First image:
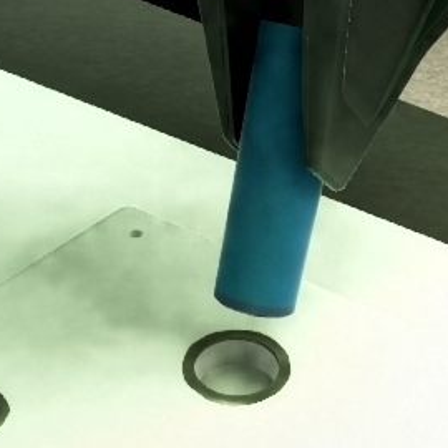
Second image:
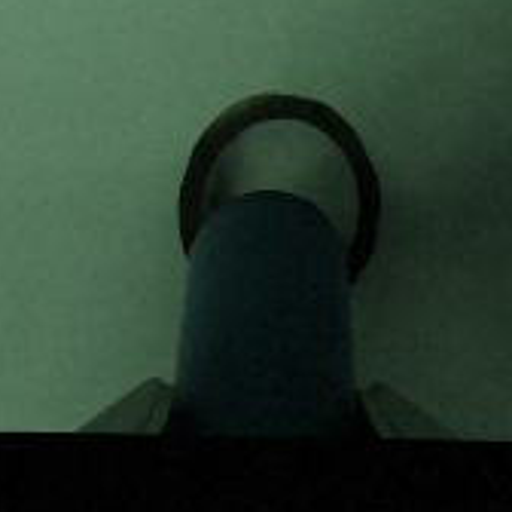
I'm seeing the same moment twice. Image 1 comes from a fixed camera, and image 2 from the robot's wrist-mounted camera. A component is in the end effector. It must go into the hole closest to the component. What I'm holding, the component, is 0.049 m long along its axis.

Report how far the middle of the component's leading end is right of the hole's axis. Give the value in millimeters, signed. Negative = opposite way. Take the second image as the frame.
0.0
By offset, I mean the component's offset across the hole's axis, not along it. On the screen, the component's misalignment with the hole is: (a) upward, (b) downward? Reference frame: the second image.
(b) downward
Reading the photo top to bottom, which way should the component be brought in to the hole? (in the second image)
Toward the top
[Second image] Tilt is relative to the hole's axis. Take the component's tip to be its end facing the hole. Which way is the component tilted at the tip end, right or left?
Left
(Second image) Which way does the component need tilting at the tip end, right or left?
Right
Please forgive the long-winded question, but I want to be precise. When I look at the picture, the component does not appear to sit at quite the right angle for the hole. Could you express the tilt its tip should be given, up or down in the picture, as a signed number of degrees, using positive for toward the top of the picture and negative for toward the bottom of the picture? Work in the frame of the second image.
-23°
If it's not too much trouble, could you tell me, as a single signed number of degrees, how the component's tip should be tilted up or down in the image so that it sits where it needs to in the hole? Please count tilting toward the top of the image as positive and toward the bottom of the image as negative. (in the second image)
-23°
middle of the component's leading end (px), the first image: (254, 303)
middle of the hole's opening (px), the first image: (237, 364)
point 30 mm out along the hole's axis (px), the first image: (237, 239)
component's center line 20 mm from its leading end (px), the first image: (274, 201)
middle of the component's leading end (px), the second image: (267, 270)
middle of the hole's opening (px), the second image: (279, 206)
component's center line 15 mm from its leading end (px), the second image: (265, 354)
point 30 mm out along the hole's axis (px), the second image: (251, 213)
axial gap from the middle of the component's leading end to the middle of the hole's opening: 12.5 mm
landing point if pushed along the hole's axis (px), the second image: (278, 264)
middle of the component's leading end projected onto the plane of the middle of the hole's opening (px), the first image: (253, 350)
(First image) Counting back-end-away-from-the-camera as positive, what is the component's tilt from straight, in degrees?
22 degrees
